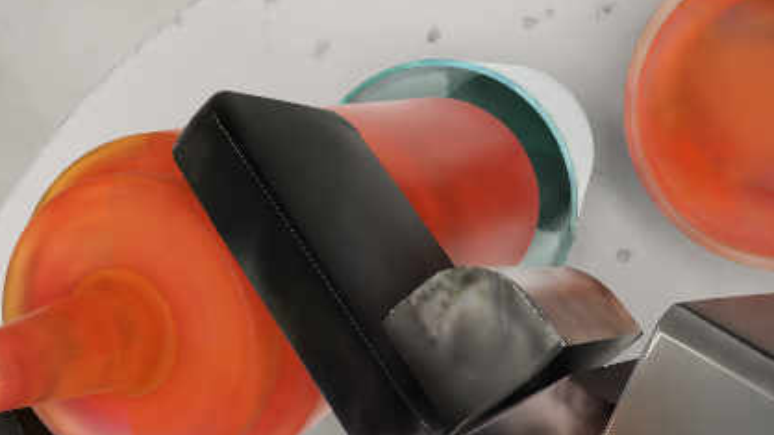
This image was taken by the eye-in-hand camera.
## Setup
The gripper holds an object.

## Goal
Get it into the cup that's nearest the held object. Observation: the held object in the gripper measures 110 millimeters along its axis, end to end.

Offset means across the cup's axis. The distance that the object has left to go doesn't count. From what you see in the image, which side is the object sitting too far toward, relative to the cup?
The right
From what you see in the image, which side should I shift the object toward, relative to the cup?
The left
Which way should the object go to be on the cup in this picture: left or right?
left
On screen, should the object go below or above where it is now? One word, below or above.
below
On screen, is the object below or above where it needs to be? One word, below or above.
above
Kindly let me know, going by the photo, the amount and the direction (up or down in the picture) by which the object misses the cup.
Up, 1.1 mm
